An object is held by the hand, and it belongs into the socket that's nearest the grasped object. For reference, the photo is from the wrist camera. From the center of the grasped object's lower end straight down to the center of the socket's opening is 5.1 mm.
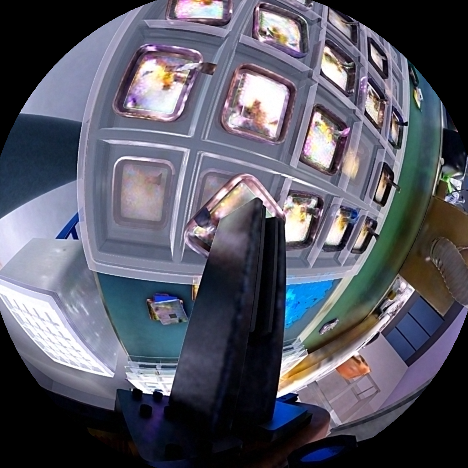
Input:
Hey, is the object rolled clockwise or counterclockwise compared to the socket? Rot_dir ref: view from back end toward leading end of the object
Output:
clockwise

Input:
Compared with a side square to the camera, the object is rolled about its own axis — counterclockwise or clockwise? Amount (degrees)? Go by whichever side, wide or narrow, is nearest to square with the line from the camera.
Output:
10.4 degrees counterclockwise

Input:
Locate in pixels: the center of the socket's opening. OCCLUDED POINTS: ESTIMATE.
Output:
[232, 218]

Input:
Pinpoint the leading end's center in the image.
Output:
[234, 222]

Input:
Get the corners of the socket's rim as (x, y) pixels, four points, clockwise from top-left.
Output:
[201, 150], [286, 175], [253, 267], [180, 262]

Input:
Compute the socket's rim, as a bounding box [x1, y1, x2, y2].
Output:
[180, 150, 286, 267]

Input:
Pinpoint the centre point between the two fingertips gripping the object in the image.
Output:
[251, 220]

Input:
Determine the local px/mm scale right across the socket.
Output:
1.7

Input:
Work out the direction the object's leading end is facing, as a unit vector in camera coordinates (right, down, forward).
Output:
[-0.28, -0.46, 0.84]

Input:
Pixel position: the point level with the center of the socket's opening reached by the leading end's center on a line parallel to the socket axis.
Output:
[231, 219]
